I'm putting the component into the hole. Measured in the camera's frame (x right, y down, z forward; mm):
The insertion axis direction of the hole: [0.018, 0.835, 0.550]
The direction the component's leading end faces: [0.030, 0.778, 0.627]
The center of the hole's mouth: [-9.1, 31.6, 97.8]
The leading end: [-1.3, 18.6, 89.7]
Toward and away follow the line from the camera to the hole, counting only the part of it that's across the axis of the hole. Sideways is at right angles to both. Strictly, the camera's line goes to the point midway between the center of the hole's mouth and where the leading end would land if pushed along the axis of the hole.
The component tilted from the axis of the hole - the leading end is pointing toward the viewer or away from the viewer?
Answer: away
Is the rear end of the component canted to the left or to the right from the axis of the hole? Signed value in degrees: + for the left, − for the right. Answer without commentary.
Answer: +1.2
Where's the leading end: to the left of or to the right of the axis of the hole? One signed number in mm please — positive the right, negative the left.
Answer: +8.0
